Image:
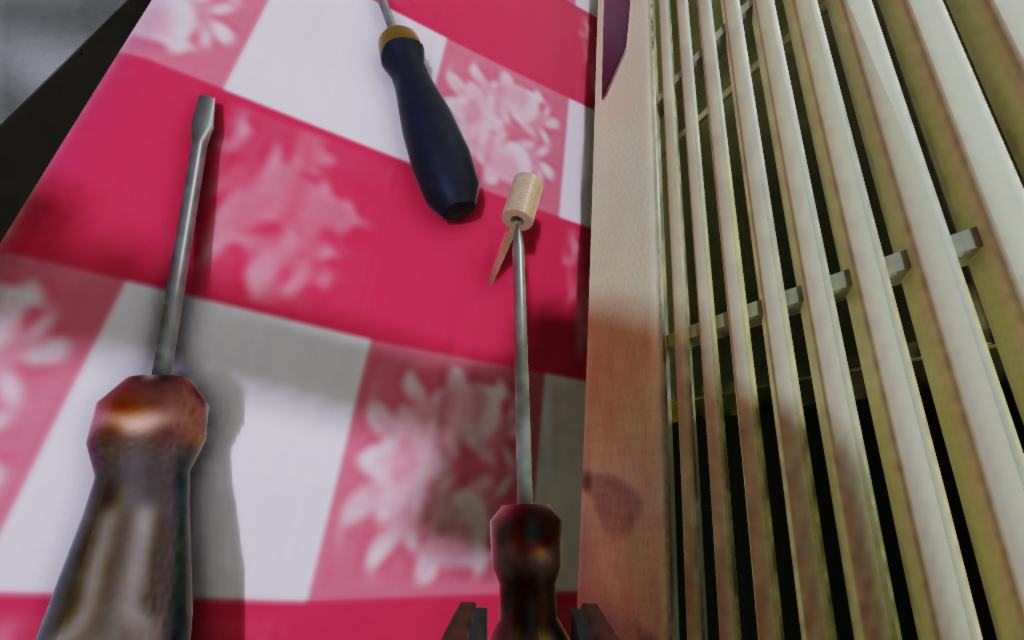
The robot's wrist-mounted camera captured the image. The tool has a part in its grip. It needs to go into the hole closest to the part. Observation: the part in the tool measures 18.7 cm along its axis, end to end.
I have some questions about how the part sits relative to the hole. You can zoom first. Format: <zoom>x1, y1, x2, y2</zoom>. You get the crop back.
<zoom>480, 190, 580, 290</zoom>
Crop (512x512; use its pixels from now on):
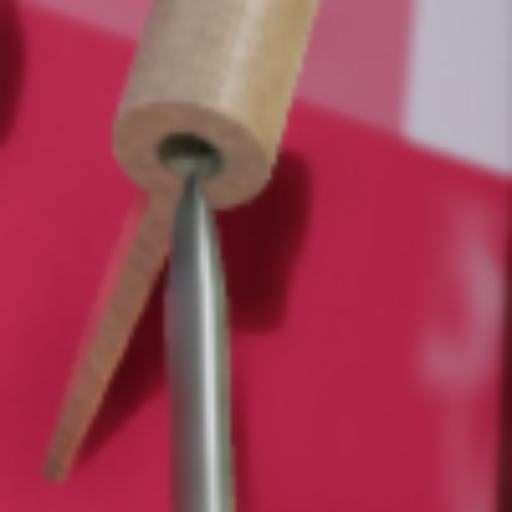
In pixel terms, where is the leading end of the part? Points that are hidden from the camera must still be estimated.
(192, 174)
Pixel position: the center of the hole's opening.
(189, 156)
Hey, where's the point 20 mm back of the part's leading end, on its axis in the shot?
(198, 390)
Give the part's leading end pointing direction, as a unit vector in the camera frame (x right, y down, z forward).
[-0.02, -0.90, 0.43]
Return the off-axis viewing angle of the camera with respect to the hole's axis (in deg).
53°
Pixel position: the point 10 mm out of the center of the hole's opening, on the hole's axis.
(159, 259)
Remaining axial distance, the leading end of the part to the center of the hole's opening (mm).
0 mm
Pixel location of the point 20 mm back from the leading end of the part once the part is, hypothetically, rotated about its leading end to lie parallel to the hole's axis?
(130, 385)
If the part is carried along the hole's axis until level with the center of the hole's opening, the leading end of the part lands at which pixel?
(193, 172)
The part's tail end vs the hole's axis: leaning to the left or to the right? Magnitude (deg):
Right, 14°
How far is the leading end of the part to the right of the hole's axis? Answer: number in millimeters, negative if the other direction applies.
1
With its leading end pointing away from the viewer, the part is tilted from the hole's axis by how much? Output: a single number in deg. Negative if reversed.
3
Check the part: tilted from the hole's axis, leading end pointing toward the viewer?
No
